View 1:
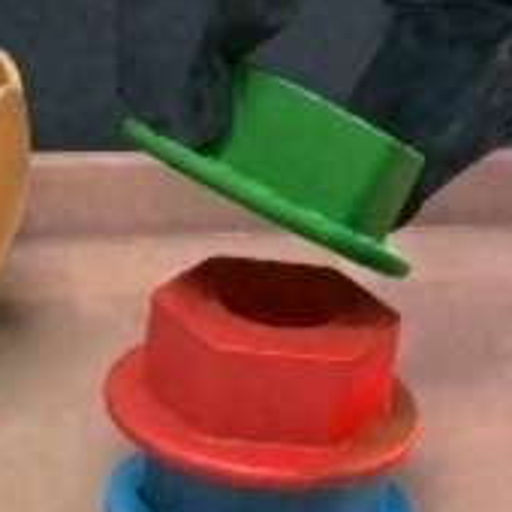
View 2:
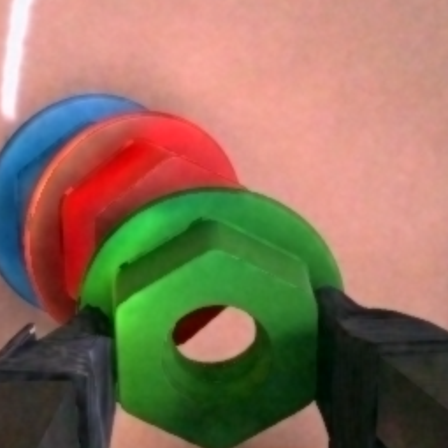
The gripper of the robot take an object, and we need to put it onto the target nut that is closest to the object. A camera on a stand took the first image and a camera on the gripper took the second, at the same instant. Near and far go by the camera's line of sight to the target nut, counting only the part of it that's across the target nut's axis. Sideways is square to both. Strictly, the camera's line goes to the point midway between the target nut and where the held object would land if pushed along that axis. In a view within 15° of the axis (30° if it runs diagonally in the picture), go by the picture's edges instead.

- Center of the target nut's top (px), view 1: (279, 300)
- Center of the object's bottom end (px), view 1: (262, 208)
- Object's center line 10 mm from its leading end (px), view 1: (306, 126)
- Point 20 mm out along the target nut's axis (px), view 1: (305, 124)
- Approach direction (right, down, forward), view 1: [-0.18, 0.93, 0.31]
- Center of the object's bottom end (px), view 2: (210, 311)
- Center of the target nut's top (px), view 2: (177, 254)
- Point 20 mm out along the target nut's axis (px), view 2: (256, 298)
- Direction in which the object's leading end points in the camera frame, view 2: [-0.01, -0.37, 0.93]
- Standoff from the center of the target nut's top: 8.4 mm
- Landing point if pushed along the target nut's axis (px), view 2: (179, 292)
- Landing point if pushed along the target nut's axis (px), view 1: (252, 280)
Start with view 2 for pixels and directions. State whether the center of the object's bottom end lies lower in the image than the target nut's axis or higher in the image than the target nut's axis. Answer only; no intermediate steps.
Lower
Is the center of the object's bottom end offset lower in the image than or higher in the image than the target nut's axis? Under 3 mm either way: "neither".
Lower
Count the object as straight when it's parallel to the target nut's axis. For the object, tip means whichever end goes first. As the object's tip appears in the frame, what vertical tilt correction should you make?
Tip tilted down
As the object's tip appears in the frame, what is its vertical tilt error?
Tip tilted up
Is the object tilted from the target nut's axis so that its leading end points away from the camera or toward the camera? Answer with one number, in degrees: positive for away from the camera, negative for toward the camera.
+20
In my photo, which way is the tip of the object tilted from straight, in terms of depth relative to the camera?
Away from the camera
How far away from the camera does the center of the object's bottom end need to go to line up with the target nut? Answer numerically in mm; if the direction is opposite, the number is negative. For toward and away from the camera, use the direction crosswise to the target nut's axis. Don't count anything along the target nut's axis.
-3.3
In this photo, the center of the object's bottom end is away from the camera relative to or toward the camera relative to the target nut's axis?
Away
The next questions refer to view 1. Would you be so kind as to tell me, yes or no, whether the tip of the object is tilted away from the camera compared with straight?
No
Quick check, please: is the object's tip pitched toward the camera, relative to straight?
Yes
